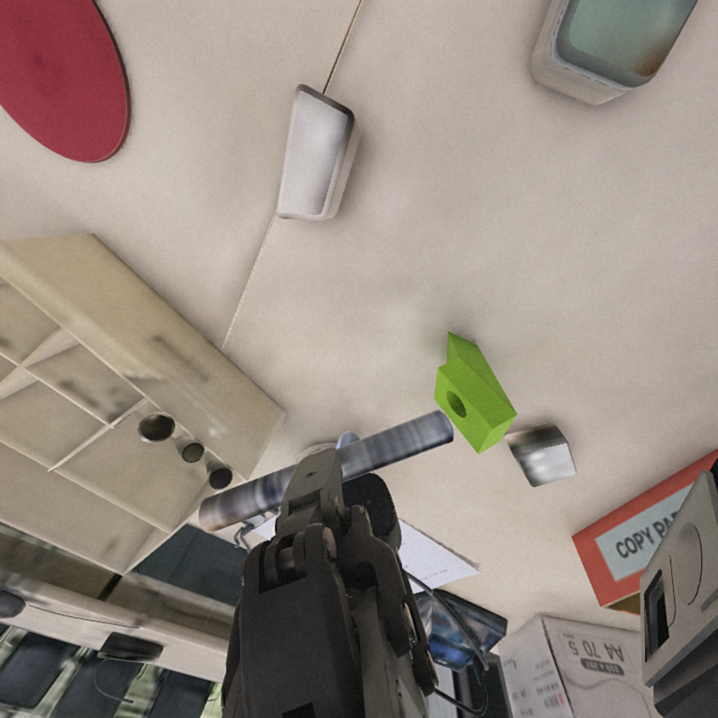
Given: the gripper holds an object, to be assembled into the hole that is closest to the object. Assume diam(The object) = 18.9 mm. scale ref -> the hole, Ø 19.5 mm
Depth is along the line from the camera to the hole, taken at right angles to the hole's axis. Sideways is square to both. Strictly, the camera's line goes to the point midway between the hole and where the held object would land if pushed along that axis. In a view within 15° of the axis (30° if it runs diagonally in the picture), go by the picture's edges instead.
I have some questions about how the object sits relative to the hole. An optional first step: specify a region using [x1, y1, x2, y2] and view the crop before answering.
[280, 320, 490, 530]
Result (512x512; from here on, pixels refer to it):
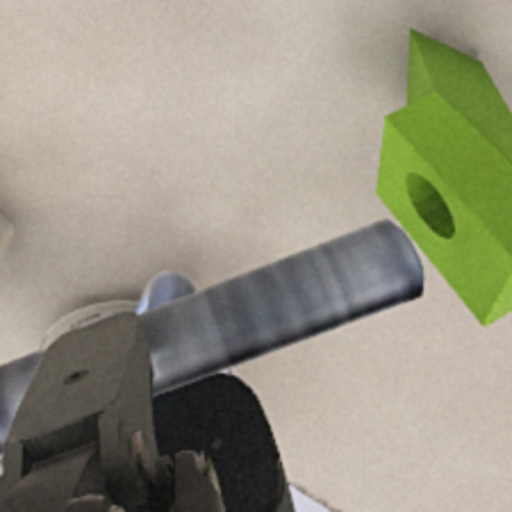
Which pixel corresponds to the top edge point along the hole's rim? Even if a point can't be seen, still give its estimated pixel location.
[407, 173]
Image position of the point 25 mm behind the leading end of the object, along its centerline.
[310, 291]
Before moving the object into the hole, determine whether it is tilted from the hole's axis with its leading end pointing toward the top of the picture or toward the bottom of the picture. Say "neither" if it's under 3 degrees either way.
Down
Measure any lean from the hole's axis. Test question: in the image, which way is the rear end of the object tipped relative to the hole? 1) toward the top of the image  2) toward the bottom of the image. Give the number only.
1
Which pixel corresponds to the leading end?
[409, 253]
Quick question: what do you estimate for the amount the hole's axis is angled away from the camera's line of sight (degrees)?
67
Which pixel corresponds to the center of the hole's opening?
[429, 205]
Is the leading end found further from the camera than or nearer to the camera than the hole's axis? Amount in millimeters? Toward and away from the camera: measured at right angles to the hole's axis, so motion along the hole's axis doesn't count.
16 mm nearer
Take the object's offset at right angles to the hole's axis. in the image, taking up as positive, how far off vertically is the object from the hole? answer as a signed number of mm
-8 mm
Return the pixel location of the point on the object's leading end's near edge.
[419, 249]
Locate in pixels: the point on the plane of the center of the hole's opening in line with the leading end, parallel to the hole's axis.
[470, 219]
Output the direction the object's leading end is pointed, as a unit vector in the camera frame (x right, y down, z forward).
[0.94, -0.34, 0.04]
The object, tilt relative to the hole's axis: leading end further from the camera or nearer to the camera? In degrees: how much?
4 degrees nearer
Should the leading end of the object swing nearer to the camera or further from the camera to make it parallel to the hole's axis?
Further
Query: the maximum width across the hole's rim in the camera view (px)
78
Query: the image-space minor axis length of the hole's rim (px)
29
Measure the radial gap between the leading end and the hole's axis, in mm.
18
